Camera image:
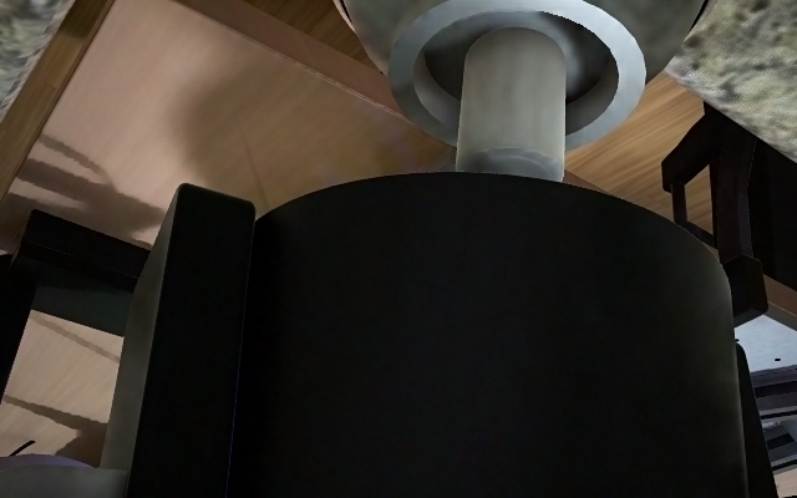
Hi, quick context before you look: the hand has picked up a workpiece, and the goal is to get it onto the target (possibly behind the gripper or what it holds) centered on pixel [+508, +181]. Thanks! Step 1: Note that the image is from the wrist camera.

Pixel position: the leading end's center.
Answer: (471, 305)
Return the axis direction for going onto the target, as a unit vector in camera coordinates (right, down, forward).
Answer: [0.10, -0.87, 0.49]
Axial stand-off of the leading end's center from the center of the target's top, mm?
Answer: 14.1 mm
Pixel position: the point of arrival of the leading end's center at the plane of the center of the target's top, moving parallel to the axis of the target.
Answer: (479, 193)
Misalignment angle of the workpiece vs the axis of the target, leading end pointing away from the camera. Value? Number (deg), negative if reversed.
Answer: -1
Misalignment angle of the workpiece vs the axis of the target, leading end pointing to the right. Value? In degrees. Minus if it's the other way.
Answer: -1
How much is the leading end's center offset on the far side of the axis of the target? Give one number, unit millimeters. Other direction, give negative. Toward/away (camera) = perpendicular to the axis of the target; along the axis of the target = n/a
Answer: 2.6
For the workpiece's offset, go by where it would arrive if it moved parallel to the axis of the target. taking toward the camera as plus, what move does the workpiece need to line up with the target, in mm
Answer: +2.6 mm
